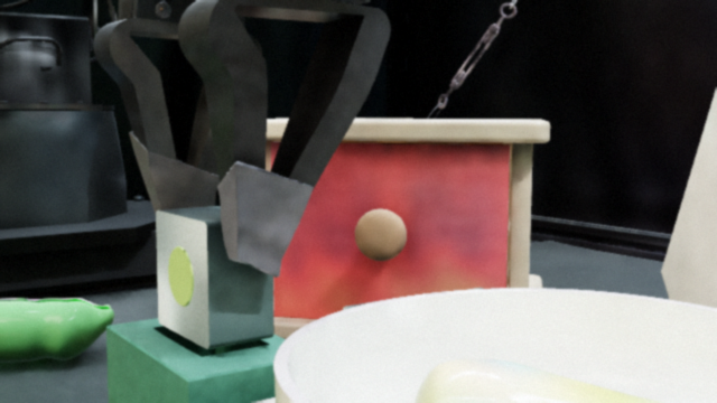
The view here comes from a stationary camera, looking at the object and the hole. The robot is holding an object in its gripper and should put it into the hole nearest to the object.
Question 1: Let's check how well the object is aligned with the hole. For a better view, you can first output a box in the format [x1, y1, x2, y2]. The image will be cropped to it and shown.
[120, 193, 330, 403]
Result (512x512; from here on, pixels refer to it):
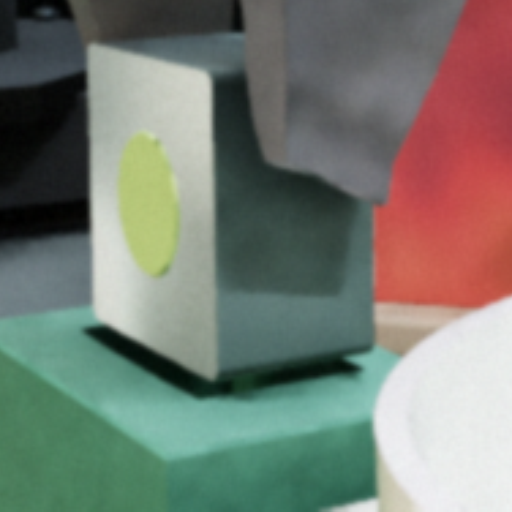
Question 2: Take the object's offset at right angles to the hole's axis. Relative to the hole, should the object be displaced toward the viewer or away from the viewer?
Away from the viewer
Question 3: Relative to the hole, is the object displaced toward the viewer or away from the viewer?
Toward the viewer
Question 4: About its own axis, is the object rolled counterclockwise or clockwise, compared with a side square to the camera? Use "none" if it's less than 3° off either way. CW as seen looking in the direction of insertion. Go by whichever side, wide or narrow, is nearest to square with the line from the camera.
Counterclockwise
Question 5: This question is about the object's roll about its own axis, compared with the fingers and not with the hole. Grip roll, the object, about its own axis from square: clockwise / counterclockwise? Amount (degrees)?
2° counterclockwise
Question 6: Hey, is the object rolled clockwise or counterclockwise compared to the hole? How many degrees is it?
1° counterclockwise
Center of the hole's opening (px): (216, 348)
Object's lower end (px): (229, 336)
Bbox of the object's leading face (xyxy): [94, 295, 375, 384]
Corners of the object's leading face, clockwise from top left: (94, 318), (240, 295), (375, 355), (217, 384)
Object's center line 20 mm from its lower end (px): (226, 183)
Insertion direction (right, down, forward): [0.00, 0.99, 0.11]
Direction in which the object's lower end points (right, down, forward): [0.00, 0.99, 0.11]
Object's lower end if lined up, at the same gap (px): (216, 328)
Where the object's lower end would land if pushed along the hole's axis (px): (229, 357)
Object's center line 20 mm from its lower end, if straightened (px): (227, 183)
